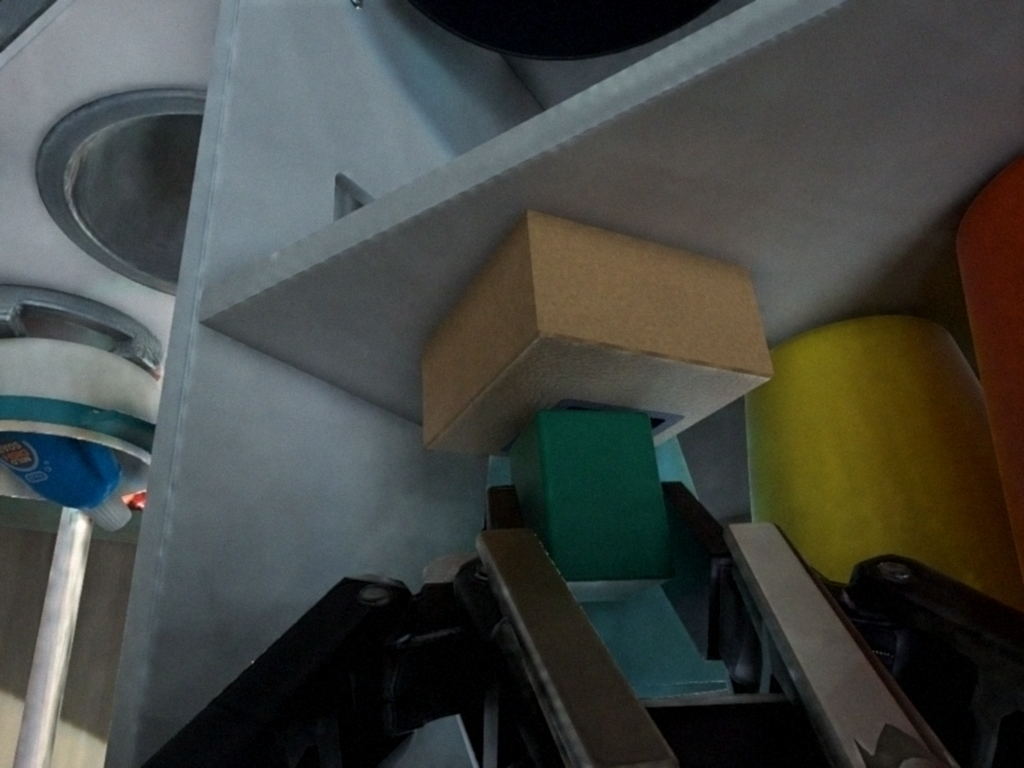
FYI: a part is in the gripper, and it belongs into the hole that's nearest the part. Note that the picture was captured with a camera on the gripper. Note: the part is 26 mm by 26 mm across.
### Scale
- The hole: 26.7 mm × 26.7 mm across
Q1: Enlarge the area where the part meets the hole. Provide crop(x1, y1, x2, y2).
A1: crop(350, 360, 730, 740)
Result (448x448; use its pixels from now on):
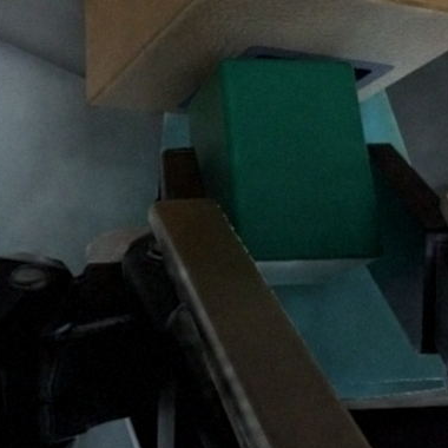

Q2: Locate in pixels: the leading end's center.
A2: [266, 84]

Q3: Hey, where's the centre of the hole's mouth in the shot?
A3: [282, 87]

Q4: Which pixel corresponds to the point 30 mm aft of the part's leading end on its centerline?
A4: [284, 239]

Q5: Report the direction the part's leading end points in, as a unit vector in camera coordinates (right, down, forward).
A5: [-0.07, -0.90, 0.42]

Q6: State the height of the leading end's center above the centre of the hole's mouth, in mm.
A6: 2 mm

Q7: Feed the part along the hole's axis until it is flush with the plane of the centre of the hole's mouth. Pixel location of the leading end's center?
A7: [264, 73]

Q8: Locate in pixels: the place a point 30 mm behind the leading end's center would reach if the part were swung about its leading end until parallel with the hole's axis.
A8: [283, 239]

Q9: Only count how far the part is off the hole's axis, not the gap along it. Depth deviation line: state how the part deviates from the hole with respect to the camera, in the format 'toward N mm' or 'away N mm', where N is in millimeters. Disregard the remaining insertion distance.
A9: toward 9 mm

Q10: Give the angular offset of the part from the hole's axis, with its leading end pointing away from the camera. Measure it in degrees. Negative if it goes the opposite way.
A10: -1

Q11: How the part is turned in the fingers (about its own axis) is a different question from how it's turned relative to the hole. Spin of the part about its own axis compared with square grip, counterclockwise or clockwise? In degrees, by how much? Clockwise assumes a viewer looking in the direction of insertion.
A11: clockwise, 10 degrees

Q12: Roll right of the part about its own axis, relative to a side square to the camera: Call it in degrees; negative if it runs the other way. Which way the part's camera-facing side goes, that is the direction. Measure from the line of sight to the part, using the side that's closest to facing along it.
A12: +21

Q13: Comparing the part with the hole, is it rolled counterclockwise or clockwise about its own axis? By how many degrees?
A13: counterclockwise, 12 degrees

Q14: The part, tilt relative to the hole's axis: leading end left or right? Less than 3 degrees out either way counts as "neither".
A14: neither

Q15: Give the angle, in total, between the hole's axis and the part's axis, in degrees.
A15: 1 degree
